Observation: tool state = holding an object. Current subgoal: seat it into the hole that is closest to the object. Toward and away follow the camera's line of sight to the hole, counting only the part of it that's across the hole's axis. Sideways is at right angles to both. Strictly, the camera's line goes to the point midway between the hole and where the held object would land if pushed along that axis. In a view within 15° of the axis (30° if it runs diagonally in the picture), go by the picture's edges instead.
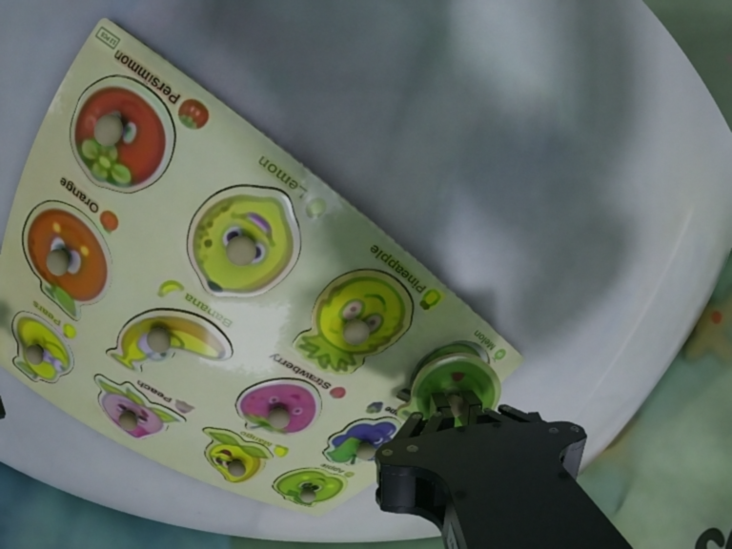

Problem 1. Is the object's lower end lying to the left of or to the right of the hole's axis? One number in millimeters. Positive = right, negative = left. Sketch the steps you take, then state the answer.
Leading end at [448, 401], hole at [444, 382]
Gap along the axis ≈ 17.3 mm
Pushed straight in, it lands at [438, 381]
Its miss has a component of 4.8 px left
Scale that way ≈ 1.63 px/mm
Offset = 4.8 / 1.63 = 2.9 mm
Answer: -2.9
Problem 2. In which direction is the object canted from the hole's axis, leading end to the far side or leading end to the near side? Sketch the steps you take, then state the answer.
Leading end at [448, 401]
10 mm back along its center line: [452, 411]
If it were straight, that would be at [455, 413]
The difference has a component of 2.9 px to the near side
At about 1.0 px/mm, that's 2.9 / 1.0 = 2.9 mm
Its tail end leans asin(2.9 / 10) = 17° that way, so its leading end points to the far side
Answer: far side
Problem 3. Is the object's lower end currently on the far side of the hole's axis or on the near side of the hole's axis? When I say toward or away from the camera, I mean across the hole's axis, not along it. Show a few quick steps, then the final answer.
Leading end at [448, 401], hole at [444, 382]
Gap along the axis ≈ 17.3 mm
Pushed straight in, it lands at [438, 381]
Its miss has a component of 3.6 px to the near side
Scale that way ≈ 1.03 px/mm
Offset = 3.6 / 1.03 = 3.5 mm
Answer: near side
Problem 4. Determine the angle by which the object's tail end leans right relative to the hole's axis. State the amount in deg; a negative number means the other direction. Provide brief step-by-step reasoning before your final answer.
Leading end at [448, 401]
10 mm back along its center line: [452, 411]
If it were straight, that would be at [455, 413]
The difference has a component of 1.3 px left
At about 1.81 px/mm, that's 1.3 / 1.81 = 0.7 mm
Its tail end leans asin(0.7 / 10) = 4° that way, so its leading end points right
Answer: -4
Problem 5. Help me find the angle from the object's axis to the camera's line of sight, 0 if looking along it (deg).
37°
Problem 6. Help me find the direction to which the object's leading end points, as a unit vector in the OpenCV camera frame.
[0.01, -0.23, 0.97]
